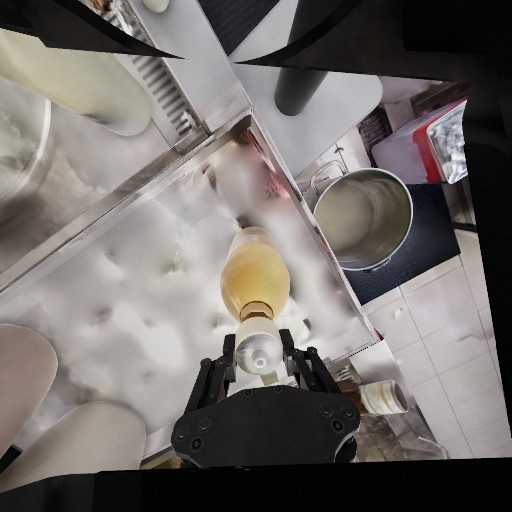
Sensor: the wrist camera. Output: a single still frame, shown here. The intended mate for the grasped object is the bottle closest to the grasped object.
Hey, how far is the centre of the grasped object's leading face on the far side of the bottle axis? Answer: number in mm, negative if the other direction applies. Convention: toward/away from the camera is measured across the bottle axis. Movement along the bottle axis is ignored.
2
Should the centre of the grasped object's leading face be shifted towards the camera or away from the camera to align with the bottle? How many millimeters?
towards, 2 mm
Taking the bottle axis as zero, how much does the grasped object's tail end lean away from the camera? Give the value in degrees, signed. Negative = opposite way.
-5.0
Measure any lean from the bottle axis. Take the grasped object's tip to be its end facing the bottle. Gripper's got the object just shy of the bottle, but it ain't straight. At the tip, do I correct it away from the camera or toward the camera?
Toward
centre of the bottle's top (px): [256, 324]
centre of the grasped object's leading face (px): [257, 335]
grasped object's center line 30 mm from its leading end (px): [259, 361]
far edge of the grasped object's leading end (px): [259, 354]
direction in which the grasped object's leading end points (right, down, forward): [-0.04, -0.21, 0.98]
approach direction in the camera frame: [-0.04, -0.29, 0.96]
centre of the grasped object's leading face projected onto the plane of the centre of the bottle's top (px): [256, 326]
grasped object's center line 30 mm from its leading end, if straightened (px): [259, 364]
